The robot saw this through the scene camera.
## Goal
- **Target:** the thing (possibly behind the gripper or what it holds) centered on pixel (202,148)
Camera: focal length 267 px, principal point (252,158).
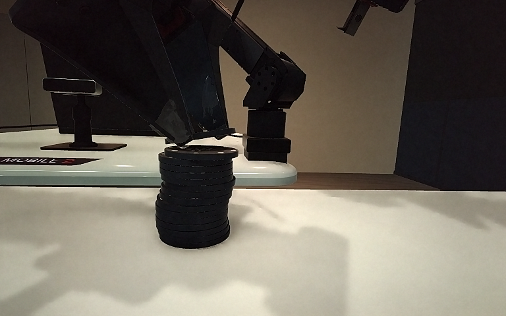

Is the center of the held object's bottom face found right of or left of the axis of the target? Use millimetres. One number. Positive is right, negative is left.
-0.5
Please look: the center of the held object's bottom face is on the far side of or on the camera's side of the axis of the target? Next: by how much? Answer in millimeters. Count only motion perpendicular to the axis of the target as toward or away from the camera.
Unclear from this view: probably between 6.0 mm to the camera's side and 13.0 mm to the far side. I'd look again from closer, or from another side.
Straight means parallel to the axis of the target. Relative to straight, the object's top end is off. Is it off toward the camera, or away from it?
away
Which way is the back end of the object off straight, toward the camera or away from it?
Away from the camera, by 5°.
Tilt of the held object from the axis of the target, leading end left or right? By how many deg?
Right, 11 deg
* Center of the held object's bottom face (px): (201,138)
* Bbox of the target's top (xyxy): [164, 144, 238, 154]
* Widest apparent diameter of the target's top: 75 px
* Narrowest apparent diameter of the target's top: 9 px
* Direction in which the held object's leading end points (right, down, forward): [0.16, 0.98, 0.10]
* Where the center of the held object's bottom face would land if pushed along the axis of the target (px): (201,147)
